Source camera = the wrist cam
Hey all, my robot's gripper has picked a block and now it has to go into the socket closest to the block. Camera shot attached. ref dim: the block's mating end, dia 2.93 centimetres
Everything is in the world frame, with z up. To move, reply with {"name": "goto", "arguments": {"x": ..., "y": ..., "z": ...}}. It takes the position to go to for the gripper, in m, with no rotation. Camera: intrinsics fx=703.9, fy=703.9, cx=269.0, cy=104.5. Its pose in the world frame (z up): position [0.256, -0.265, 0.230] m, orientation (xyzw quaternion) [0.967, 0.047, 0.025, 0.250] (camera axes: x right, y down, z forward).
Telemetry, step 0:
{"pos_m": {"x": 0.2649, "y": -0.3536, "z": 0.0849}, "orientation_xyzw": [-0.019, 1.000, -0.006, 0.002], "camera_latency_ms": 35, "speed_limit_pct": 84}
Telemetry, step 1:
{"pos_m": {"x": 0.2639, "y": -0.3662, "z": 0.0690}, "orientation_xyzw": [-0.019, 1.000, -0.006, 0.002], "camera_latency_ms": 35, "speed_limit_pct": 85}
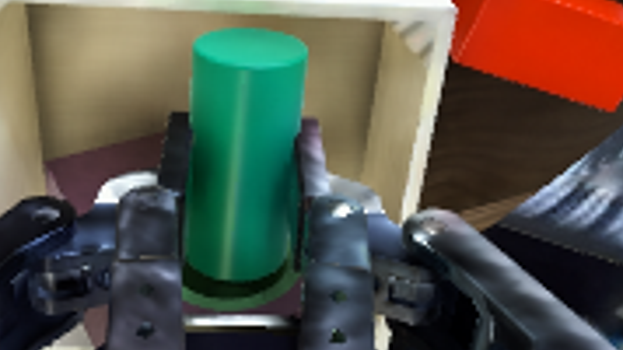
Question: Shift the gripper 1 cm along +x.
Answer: {"name": "goto", "arguments": {"x": 0.2739, "y": -0.3662, "z": 0.0690}}
